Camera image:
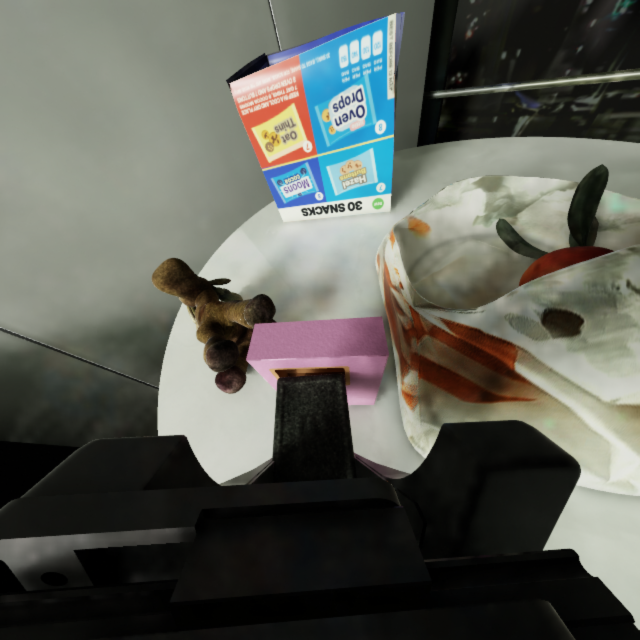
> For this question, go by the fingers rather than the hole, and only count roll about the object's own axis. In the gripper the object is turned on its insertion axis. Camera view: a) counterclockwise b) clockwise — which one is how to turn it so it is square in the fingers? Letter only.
b
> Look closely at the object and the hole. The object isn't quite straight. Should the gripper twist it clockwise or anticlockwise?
anticlockwise
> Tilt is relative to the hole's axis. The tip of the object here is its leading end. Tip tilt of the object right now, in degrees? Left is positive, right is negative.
+4°
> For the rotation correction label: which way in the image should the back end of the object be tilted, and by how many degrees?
Left, 4°
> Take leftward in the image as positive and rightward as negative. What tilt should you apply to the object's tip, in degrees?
-4°
